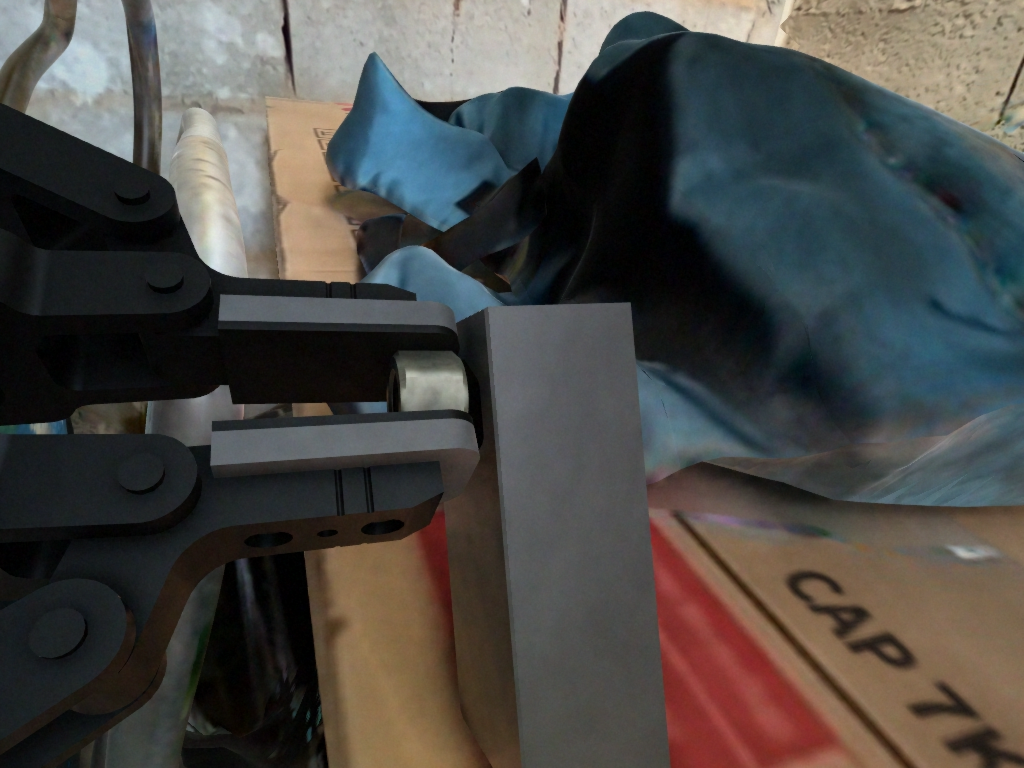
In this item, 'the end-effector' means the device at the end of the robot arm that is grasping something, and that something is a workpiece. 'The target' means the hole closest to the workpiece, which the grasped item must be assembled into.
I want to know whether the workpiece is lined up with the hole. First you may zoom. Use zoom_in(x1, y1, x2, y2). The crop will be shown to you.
zoom_in(320, 240, 600, 520)
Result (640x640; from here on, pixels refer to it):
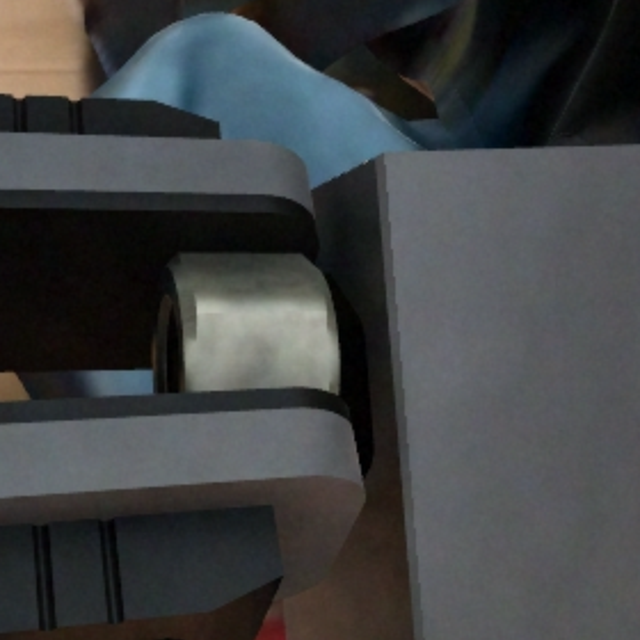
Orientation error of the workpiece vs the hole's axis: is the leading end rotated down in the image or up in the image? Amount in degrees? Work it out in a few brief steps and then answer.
Leading end at (313, 362)
10 mm back along its center line: (181, 366)
If it were straight, that would be at (181, 373)
The difference has a component of 7.4 px up in the image
At about 13.63 px/mm, that's 7.4 / 13.63 = 0.5 mm
Its rear end leans asin(0.5 / 10) = 3° that way, so its leading end points down in the image
So: down, 3 degrees
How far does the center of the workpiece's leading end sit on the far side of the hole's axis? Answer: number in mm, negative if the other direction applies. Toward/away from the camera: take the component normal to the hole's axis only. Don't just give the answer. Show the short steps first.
Leading end at (313, 362), hole at (336, 391)
Gap along the axis ≈ 3.1 mm
Pushed straight in, it lands at (352, 359)
Its miss has a component of 18.7 px towards the camera
Scale that way ≈ 3.7 px/mm
Offset = 18.7 / 3.7 = 5.1 mm
So: -5.1
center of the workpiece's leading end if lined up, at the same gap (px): (298, 394)
